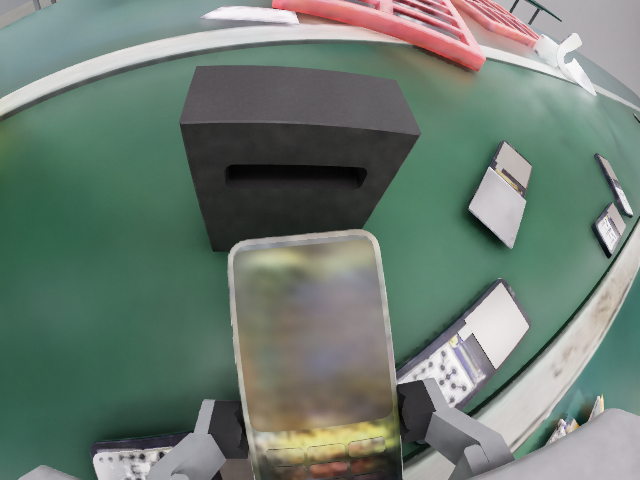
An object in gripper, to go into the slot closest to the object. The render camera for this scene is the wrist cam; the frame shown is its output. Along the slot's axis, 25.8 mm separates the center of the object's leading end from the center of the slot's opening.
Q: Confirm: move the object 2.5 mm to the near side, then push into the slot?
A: No. Swing the object's tail end 11.9° to the near side, pivoting on its leading end. Roll it 9.8° clockwise, as seen from its tail end. Then make that move, and guide it straight in.
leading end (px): [301, 236]
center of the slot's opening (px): [297, 177]
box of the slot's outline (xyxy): [223, 164, 370, 190]
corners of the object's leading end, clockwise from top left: [233, 239], [369, 225], [363, 233], [239, 245]
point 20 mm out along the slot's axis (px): [300, 219]
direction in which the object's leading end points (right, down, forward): [-0.11, -0.97, 0.23]
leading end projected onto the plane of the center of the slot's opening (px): [296, 181]
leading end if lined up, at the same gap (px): [302, 233]
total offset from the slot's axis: 2.6 mm
